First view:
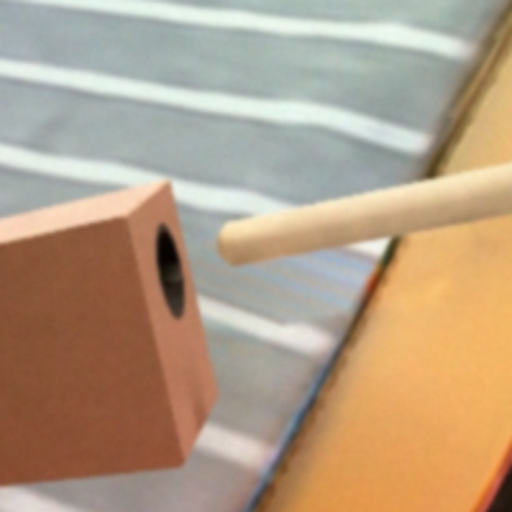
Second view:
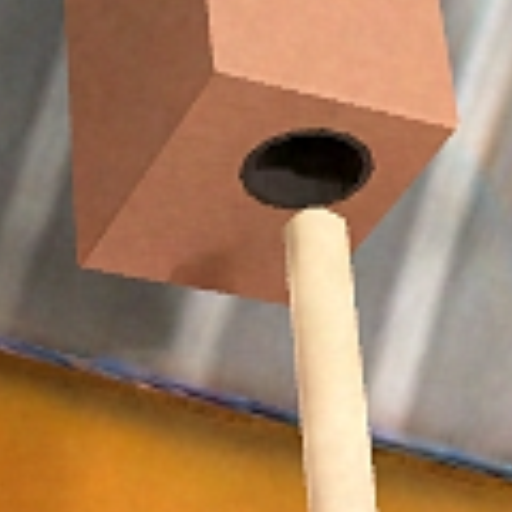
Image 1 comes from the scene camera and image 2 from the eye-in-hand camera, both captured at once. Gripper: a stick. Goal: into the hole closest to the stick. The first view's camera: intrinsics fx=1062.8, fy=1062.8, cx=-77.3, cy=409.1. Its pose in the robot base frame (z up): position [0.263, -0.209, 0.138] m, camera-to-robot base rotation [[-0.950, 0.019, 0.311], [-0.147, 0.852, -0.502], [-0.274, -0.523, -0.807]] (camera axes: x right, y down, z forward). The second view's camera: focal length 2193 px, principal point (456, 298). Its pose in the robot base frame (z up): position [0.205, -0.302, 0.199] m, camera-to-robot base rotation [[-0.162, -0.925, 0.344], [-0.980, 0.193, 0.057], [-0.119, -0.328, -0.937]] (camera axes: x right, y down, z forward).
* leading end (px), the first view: (220, 246)
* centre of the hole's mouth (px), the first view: (170, 271)
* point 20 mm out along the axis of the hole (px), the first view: (370, 232)
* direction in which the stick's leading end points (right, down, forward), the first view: [-0.86, 0.12, 0.50]
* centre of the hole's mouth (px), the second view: (306, 170)
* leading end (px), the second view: (314, 217)
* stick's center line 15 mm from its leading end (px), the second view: (330, 389)
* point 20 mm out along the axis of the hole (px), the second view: (333, 394)
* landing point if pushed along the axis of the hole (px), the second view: (306, 155)
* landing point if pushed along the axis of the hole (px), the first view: (165, 258)
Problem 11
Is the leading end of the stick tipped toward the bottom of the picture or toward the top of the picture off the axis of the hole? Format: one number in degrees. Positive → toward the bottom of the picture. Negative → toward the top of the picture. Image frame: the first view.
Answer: 0
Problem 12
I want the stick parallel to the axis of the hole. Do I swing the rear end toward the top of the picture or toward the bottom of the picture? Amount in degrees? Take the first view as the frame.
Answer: 0 degrees
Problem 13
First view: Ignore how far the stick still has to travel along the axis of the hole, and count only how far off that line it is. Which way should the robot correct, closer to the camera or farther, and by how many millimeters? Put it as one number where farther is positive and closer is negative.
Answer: +1.2 mm
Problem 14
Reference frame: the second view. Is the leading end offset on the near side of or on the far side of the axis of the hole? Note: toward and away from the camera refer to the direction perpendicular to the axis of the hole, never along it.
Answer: near side
